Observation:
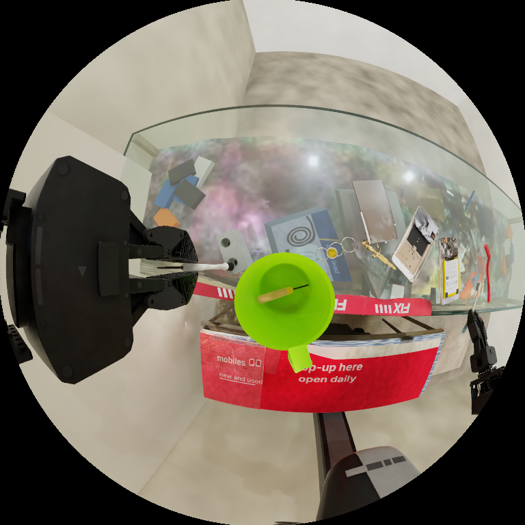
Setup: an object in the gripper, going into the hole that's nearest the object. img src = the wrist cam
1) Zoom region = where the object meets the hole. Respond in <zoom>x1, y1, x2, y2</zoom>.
<zoom>180, 210, 280, 310</zoom>
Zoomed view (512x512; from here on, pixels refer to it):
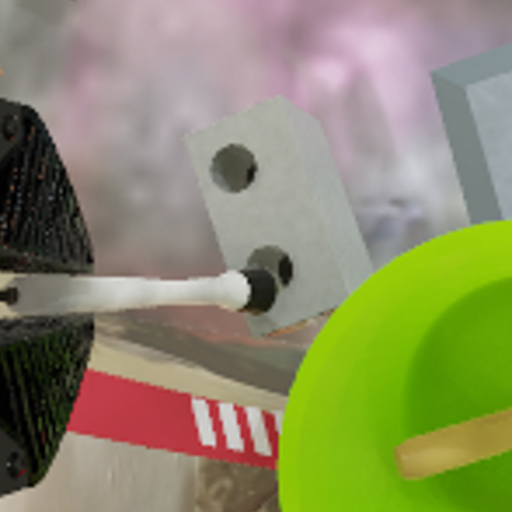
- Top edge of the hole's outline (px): (268, 245)
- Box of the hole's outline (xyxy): [244, 245, 293, 296]
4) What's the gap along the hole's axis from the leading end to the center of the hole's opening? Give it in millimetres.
Unclear at this size: about 13 to 43 mm. A closer look would help.
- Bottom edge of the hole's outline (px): (269, 296)
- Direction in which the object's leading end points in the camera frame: [0.39, 0.01, 0.92]
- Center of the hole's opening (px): (268, 270)
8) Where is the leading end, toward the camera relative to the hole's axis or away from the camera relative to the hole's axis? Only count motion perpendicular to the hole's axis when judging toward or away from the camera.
Toward
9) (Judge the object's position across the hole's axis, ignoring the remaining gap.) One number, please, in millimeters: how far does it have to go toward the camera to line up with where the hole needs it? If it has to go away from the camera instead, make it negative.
-2.2 mm
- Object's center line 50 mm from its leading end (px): (148, 292)
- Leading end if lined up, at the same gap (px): (251, 270)
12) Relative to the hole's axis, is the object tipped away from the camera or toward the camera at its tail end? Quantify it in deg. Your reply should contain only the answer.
Away, 15 deg
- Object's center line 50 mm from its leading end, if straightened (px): (194, 294)
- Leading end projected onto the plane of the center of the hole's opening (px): (275, 289)
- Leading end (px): (258, 290)
